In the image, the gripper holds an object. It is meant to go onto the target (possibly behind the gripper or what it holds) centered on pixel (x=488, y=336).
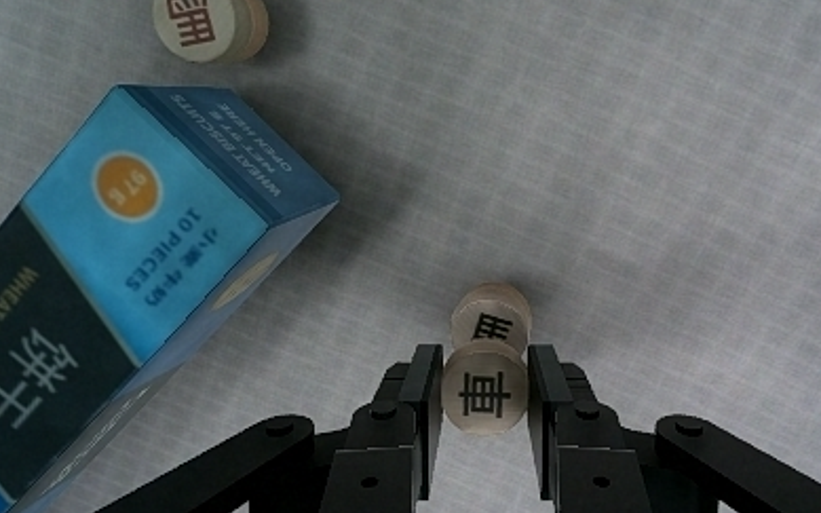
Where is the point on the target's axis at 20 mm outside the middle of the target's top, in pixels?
[484, 371]

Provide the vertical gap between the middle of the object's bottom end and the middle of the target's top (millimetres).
14.3

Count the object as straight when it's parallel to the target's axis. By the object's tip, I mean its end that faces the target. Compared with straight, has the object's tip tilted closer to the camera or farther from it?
Farther from the camera.

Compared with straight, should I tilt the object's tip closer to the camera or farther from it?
Closer to the camera.

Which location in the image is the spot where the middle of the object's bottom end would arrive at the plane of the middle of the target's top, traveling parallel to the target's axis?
[488, 353]

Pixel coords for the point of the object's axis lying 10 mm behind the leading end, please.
[484, 394]

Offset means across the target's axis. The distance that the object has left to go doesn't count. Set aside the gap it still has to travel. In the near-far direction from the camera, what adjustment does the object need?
Move it nearer the camera.

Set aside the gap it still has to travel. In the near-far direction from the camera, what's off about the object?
It's too far from the camera.

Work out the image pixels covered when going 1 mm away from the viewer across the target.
2.9

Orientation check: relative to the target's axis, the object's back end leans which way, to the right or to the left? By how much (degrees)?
2.7 deg right

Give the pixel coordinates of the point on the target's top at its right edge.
[528, 342]

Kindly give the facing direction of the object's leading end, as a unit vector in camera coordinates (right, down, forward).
[-0.01, -0.09, 1.00]

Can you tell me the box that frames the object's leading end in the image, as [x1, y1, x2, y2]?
[442, 337, 527, 419]

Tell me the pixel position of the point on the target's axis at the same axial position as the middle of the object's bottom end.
[485, 361]
